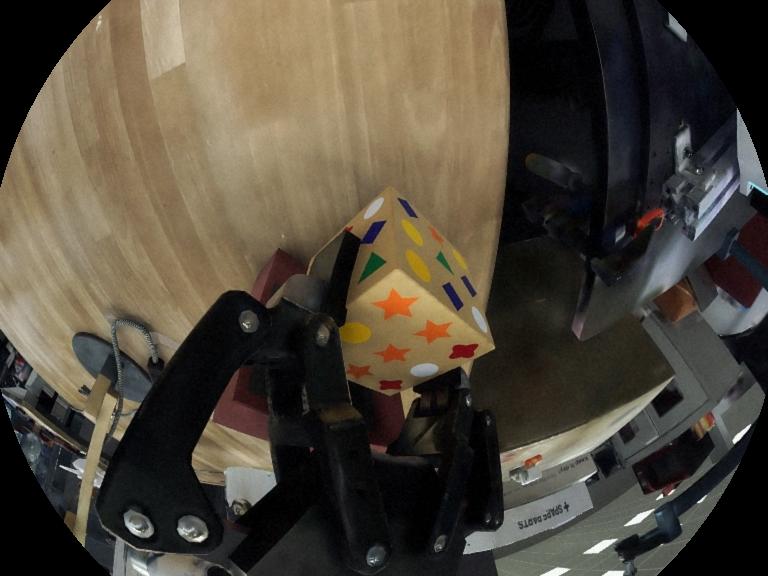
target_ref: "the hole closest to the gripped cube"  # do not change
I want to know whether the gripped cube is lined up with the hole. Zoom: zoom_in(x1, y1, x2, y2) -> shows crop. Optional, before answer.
zoom_in(170, 210, 460, 500)
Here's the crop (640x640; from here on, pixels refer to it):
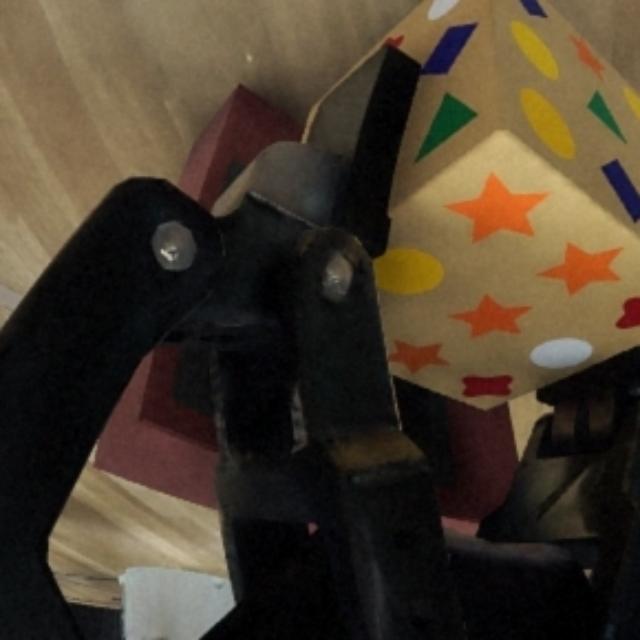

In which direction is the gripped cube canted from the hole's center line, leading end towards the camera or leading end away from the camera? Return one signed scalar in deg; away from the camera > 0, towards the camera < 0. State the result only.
7

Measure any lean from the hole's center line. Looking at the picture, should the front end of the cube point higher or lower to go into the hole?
lower

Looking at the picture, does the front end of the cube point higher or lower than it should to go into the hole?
higher

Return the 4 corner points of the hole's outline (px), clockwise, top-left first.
(248, 182), (419, 281), (436, 466), (205, 383)

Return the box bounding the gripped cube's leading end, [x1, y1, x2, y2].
[253, 107, 485, 415]

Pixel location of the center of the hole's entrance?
(335, 322)

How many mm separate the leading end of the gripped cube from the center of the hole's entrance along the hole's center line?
21 mm

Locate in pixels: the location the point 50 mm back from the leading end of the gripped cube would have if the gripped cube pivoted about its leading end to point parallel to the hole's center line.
(568, 112)

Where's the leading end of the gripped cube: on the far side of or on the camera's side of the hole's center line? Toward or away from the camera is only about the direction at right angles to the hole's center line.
Far side

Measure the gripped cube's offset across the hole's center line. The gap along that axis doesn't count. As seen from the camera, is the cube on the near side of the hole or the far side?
far

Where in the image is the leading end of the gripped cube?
(392, 258)

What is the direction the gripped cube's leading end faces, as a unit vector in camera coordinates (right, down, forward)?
[-0.71, 0.51, 0.48]

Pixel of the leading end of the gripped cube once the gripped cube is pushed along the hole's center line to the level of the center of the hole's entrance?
(335, 305)

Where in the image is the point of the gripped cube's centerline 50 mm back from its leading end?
(574, 133)
